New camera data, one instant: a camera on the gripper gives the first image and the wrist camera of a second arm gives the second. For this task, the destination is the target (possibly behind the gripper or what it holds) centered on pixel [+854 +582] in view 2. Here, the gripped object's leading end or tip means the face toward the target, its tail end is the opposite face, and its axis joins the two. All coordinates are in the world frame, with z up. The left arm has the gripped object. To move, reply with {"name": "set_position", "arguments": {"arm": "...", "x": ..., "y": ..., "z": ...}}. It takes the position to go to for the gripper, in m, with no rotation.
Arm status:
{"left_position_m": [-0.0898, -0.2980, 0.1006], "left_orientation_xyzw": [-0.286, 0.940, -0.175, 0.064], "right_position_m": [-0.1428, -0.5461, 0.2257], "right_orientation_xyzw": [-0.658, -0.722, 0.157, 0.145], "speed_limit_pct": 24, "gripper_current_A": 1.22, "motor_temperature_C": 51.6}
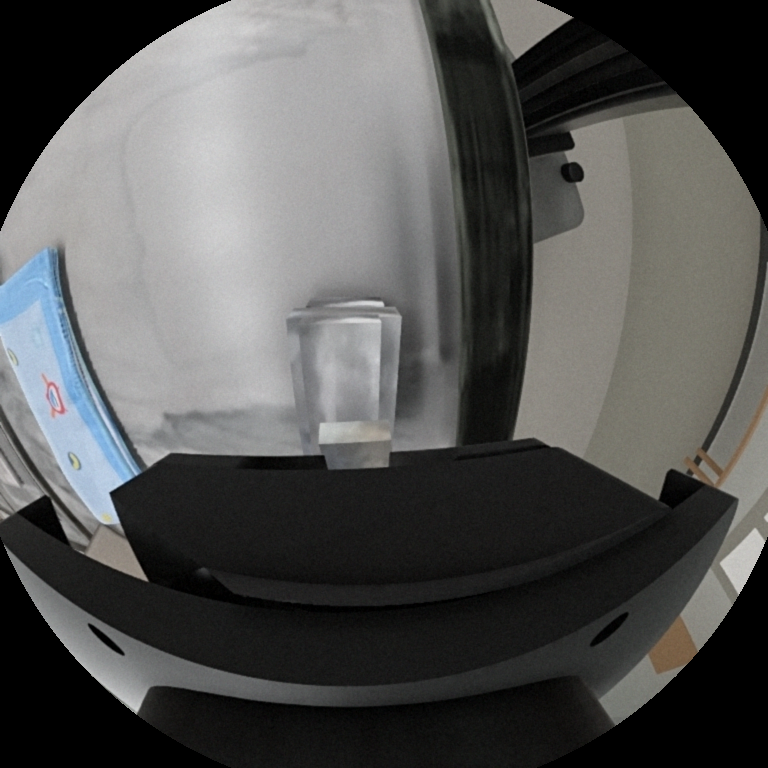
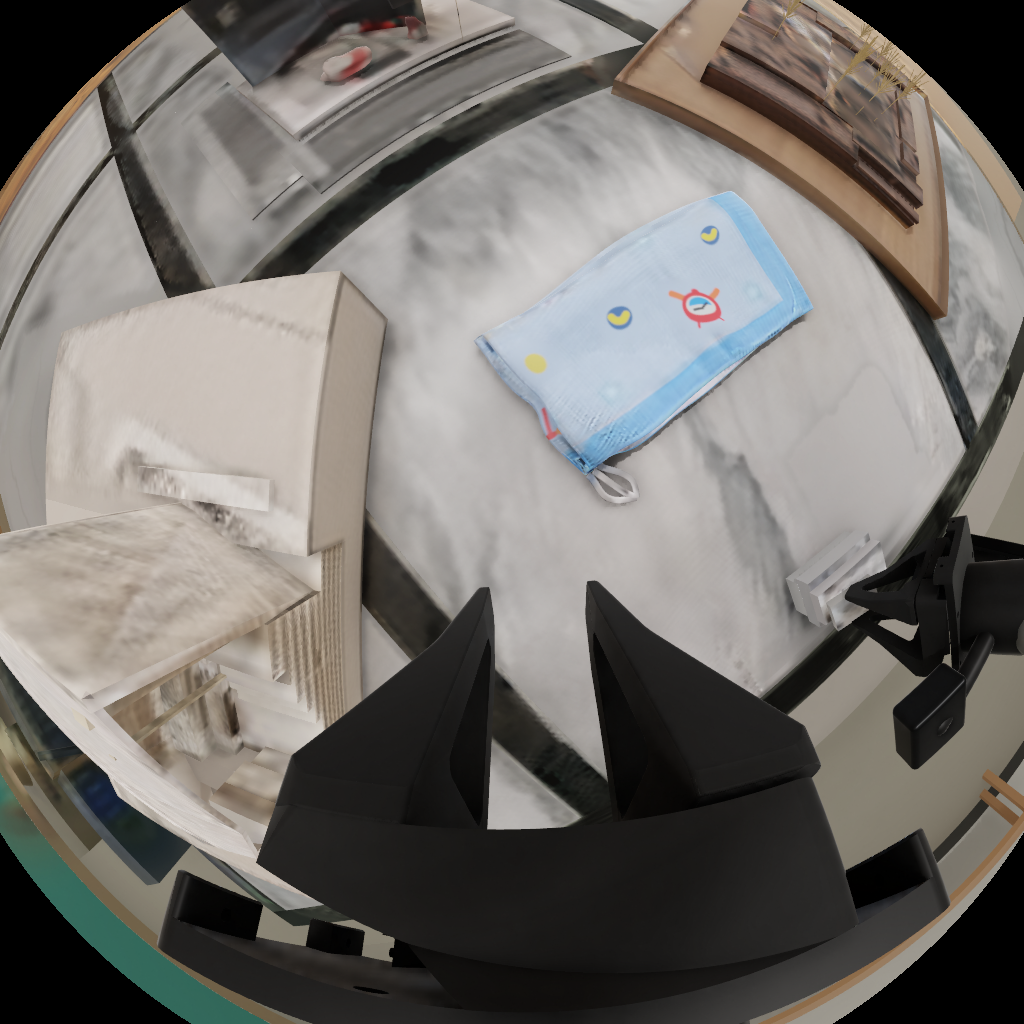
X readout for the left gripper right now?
-0.0898
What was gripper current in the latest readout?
1.22 A
